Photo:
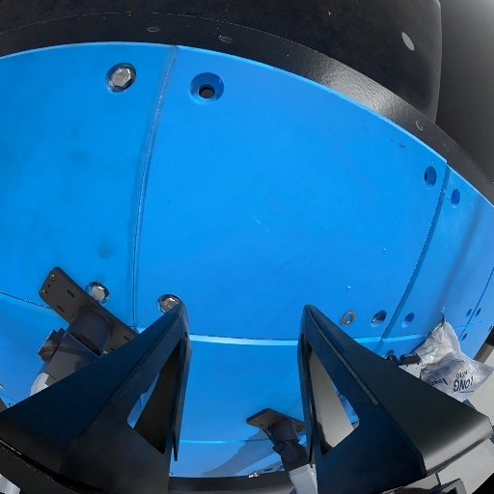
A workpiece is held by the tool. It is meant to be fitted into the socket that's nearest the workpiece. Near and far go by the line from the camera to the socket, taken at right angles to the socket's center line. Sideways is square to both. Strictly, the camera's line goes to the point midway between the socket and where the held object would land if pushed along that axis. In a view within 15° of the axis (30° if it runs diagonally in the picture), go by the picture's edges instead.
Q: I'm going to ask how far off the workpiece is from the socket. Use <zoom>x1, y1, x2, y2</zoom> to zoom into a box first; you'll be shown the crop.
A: <zoom>340, 310, 440, 410</zoom>
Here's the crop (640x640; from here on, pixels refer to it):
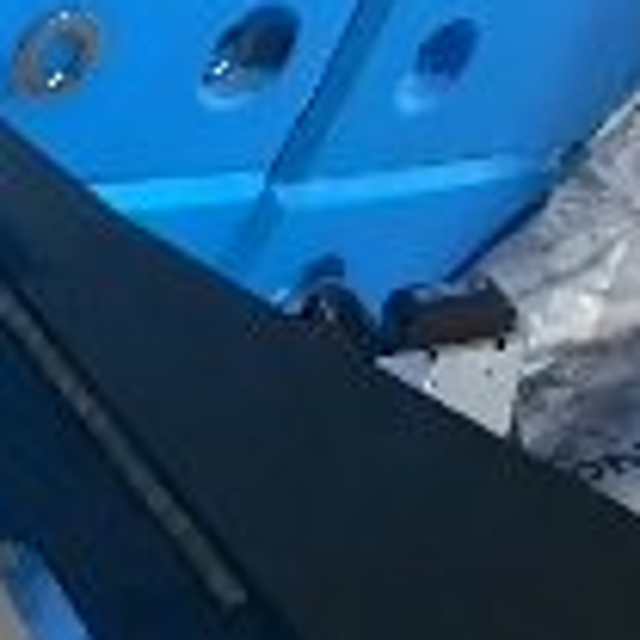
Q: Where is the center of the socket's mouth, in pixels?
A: [306, 293]
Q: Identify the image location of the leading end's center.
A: [307, 299]
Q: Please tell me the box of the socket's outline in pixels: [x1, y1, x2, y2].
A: [266, 255, 345, 331]
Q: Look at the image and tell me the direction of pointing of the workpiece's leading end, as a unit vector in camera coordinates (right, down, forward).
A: [0.02, -0.56, 0.83]
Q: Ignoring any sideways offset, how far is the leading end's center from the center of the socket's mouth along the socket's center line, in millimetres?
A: Can't tell exactly at this size: roughly 0 to 15 mm. A closer look would help.
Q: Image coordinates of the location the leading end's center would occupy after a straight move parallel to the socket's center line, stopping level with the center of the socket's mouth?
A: [300, 291]
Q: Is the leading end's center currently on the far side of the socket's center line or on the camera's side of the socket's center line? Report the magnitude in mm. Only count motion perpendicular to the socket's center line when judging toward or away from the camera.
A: Can't tell exactly from this view: probably between 22.0 mm to the camera's side and 2.0 mm to the far side. A closer look or another angle would help.
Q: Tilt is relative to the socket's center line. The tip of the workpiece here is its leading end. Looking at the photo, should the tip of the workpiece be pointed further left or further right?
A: It should be pointed further left.
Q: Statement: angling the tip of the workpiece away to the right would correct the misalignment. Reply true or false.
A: false
